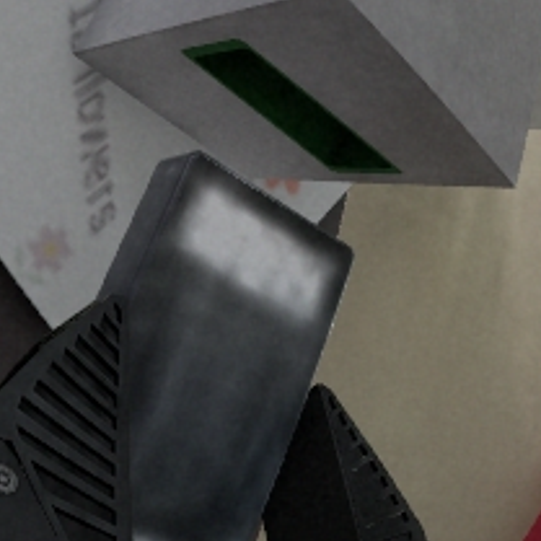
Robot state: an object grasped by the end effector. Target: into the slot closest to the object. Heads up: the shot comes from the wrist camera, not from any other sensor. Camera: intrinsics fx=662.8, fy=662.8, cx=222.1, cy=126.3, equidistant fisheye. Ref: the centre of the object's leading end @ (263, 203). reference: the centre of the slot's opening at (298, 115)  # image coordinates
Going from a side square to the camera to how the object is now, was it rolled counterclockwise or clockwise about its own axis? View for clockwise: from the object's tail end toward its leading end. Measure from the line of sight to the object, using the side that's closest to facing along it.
clockwise
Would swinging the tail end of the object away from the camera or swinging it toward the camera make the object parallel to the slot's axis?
away
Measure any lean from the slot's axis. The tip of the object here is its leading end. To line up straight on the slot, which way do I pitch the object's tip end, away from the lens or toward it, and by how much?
Toward the lens, 5°
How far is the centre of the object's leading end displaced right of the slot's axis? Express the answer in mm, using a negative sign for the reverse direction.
0
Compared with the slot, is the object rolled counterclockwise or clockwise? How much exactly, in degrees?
8 degrees counterclockwise
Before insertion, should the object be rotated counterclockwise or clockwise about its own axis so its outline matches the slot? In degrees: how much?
8 degrees clockwise
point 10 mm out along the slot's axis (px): (285, 149)
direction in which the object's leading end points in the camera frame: [0.36, -0.83, 0.42]
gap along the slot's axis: 25 mm
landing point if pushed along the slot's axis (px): (297, 115)
